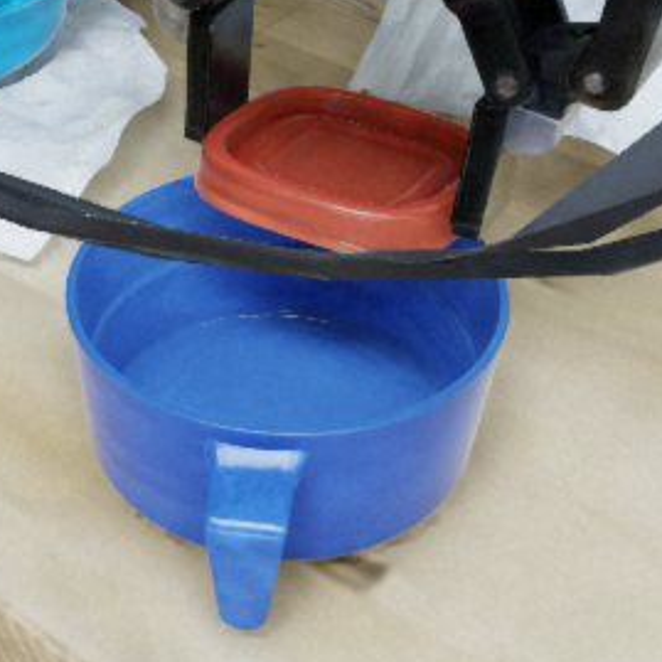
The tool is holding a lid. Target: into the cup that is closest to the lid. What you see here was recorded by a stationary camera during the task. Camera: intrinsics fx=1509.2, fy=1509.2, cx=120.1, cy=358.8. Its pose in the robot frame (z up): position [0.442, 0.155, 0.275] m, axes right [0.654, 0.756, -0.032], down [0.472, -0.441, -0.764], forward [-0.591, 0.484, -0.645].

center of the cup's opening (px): (284, 283)
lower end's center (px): (346, 187)
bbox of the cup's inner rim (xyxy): [74, 168, 500, 425]
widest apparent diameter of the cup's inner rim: 426 px
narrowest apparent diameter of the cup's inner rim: 257 px
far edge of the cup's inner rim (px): (294, 168)
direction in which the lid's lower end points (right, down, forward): [-0.07, 0.83, 0.56]
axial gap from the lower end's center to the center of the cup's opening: 9.1 mm
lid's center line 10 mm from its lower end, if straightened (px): (349, 154)
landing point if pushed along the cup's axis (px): (344, 217)
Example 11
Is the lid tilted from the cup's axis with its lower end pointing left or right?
left
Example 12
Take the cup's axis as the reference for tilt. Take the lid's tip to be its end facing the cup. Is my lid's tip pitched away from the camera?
No.
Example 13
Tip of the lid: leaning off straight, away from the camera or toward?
Toward
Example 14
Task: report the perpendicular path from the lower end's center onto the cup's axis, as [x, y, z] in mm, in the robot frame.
[9.2, -31.2, 0.0]
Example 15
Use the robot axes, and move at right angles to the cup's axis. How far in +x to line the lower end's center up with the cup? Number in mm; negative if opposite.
+9.2
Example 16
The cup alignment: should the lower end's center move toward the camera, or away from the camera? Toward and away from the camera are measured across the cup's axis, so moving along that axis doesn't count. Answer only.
toward
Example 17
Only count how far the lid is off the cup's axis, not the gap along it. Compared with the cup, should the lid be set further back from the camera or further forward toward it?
Further forward
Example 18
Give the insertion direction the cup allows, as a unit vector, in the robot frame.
[0.00, 0.00, -1.00]
